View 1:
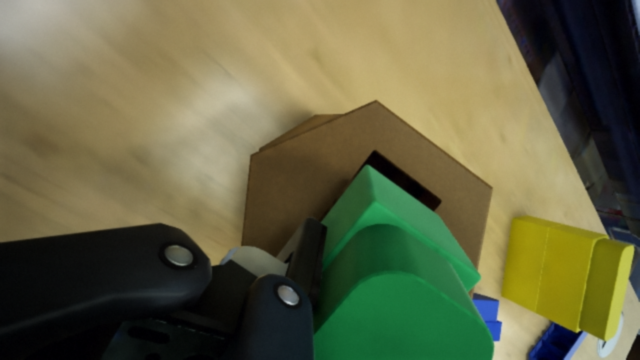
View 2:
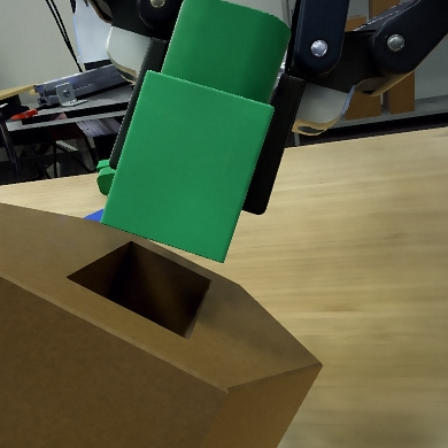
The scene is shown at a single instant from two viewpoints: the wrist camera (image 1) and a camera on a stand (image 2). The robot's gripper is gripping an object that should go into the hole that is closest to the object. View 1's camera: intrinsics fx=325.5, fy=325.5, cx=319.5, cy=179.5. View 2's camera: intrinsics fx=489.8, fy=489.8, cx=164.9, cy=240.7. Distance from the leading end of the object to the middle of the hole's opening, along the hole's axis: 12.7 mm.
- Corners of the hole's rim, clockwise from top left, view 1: (374, 148), (442, 200), (339, 322), (277, 272)

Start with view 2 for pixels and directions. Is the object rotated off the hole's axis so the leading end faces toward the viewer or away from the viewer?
Toward

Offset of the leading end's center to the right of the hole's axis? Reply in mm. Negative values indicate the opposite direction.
0.4
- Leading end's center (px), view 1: (347, 257)
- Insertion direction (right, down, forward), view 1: [0.14, -0.09, 0.99]
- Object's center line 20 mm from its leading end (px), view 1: (347, 289)
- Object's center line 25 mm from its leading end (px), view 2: (199, 158)

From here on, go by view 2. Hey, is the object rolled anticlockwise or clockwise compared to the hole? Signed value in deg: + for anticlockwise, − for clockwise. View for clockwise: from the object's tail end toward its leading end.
1.1

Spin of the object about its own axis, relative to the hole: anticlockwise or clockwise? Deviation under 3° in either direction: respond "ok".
ok
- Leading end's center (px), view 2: (173, 238)
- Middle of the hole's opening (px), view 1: (356, 238)
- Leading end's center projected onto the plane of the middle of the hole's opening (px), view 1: (349, 247)
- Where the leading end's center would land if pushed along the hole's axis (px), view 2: (156, 276)

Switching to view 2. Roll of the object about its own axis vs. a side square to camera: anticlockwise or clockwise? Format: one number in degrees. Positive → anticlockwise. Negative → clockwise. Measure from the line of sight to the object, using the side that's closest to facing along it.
-4.9
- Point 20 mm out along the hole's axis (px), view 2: (181, 218)

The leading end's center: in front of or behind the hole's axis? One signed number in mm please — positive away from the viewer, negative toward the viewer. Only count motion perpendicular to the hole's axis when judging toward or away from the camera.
4.5

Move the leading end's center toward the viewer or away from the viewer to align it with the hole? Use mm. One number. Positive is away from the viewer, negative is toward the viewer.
-4.5
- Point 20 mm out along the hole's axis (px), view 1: (354, 254)
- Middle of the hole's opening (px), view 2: (153, 279)
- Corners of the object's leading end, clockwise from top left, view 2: (98, 222), (141, 222), (223, 249), (223, 263)

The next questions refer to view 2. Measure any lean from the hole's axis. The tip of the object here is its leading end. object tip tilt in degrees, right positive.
7.2

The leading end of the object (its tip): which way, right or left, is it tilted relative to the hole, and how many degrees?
Right, 7.2°
